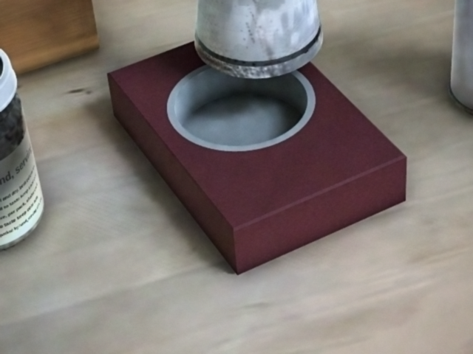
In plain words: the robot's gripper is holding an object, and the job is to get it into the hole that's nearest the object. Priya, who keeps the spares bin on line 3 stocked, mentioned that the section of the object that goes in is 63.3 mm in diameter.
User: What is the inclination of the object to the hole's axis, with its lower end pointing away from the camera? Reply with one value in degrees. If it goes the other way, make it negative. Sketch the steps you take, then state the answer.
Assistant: If it were straight, the object would be seen about 54° from end-on
It's seen about 53° from end-on
Its top leans 54 - 53 = 1° closer to the camera, so its lower end points farther from the camera
Answer: 1
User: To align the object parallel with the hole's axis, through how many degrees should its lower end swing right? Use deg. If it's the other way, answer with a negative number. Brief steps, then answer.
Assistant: Lower end at (258, 38)
10 mm back along its center line: (257, 22)
If it were straight, that would be at (257, 22)
The difference has a component of 0.2 px right
At about 2.05 px/mm, that's 0.2 / 2.05 = 0.1 mm
Its top leans asin(0.1 / 10) = 1° that way, so its lower end points left
Answer: 1
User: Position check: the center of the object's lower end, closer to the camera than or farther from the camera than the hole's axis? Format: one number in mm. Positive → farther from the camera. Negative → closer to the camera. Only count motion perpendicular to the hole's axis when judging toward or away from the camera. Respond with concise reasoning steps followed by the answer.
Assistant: Lower end at (258, 38), hole at (241, 102)
Gap along the axis ≈ 13.3 mm
Pushed straight in, it lands at (260, 60)
Its miss has a component of 40.5 px farther from the camera
Scale that way ≈ 1.26 px/mm
Offset = 40.5 / 1.26 = 32.1 mm
Answer: 32.1
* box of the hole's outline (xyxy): [174, 61, 307, 145]
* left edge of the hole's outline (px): (174, 107)
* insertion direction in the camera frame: [0.07, 0.74, 0.67]
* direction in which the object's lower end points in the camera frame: [0.06, 0.72, 0.69]
